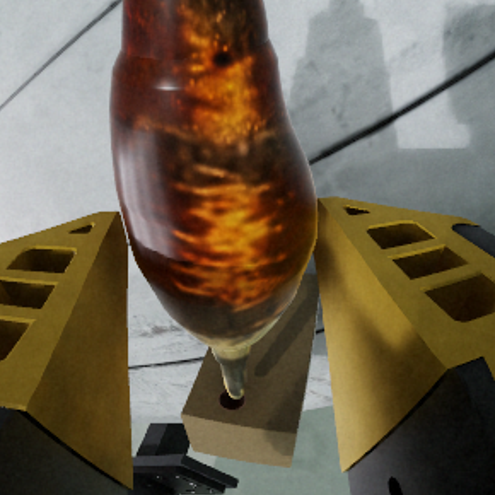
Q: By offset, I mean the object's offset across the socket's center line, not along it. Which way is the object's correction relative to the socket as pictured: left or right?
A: Left
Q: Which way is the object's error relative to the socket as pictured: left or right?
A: Right
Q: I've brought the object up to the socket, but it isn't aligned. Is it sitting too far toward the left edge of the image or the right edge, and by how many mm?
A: The right edge, 1.9 mm
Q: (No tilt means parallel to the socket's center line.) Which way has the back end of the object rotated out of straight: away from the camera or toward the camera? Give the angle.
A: Toward the camera, 3°
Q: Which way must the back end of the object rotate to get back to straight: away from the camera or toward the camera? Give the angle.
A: Away from the camera, 3°
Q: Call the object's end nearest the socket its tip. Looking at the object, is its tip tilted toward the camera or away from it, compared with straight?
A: away
